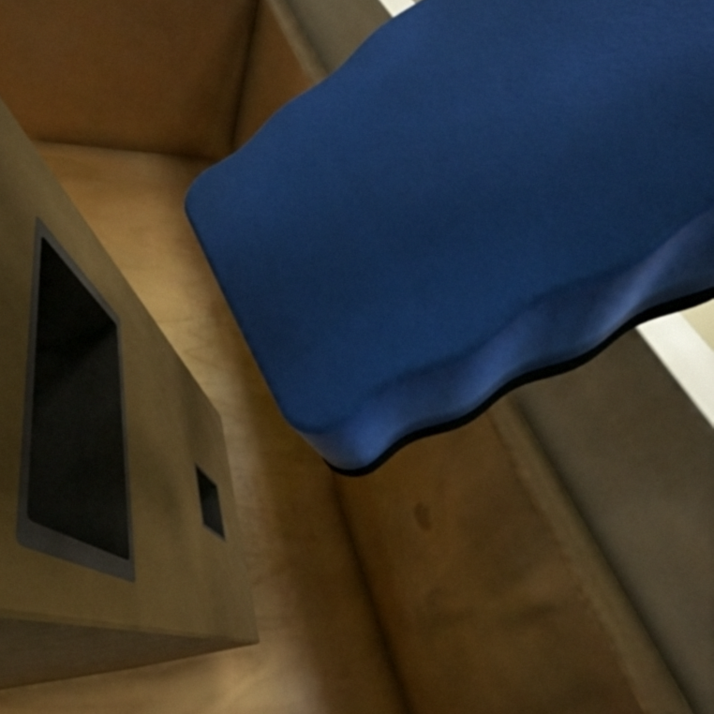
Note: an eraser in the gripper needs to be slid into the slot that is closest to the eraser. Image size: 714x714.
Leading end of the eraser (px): (252, 338)
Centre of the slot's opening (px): (85, 394)
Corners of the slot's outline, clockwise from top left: (41, 232), (116, 325), (129, 560), (26, 522)
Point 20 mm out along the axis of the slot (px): (188, 358)
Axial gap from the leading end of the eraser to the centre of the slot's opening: 31.3 mm
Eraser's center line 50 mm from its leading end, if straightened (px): (589, 221)
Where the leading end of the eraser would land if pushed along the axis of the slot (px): (86, 396)
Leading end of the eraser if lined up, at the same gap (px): (251, 336)
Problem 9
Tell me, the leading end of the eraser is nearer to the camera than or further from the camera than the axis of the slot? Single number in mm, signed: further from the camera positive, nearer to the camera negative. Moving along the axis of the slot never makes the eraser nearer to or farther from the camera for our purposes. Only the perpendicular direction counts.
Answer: 0.3
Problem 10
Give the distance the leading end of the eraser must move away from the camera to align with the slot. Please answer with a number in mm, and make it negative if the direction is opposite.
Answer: -0.3
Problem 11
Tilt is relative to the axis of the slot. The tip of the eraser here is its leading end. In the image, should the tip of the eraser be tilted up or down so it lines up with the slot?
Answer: up
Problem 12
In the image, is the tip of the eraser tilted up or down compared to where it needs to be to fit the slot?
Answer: down
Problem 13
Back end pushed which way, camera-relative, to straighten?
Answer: Away from the camera.
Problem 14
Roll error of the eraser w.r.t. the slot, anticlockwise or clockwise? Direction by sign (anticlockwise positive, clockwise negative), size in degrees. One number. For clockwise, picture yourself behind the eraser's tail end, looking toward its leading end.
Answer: 4
